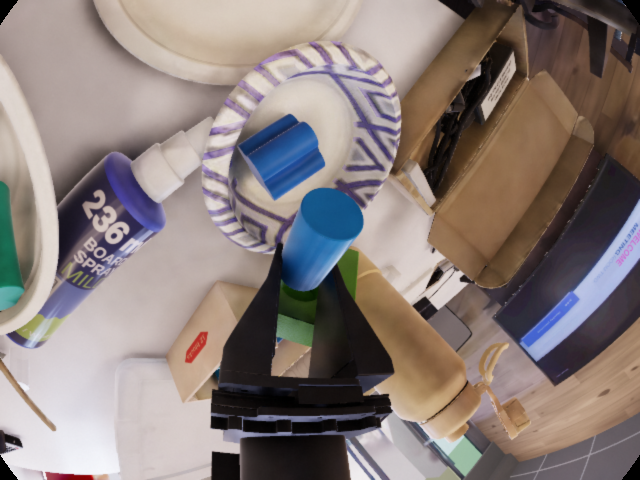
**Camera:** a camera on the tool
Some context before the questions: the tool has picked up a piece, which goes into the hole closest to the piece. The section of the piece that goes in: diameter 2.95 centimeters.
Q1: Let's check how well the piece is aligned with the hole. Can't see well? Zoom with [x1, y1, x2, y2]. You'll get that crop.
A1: [160, 140, 410, 390]
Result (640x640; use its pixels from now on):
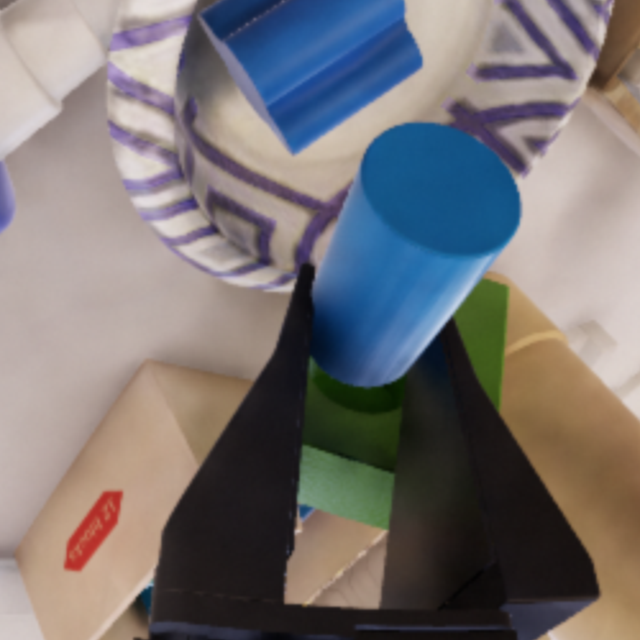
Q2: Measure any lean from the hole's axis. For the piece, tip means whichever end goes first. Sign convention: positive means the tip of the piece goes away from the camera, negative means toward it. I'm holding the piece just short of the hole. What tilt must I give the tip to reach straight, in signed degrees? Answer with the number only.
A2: -19
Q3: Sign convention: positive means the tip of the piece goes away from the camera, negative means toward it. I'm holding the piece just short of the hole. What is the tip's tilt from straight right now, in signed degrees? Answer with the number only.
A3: 19
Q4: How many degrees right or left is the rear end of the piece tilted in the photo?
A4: 6° right.
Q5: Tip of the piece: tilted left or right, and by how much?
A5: Left by 6°
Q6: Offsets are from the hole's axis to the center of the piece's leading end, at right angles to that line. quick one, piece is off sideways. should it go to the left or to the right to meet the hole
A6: to the right
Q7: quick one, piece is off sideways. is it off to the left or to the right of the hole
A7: to the left
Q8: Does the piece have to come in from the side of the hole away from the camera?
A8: No
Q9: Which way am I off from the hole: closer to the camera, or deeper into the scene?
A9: Closer to the camera.
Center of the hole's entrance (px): (362, 370)
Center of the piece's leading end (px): (360, 330)
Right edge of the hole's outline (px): (415, 387)
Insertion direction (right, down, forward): [-0.27, 0.77, 0.57]
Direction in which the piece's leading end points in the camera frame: [-0.30, 0.52, 0.80]
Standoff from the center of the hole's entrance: 28.2 mm
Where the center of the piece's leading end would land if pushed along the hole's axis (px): (337, 404)
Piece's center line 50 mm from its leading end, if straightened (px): (419, 151)
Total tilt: 20 degrees
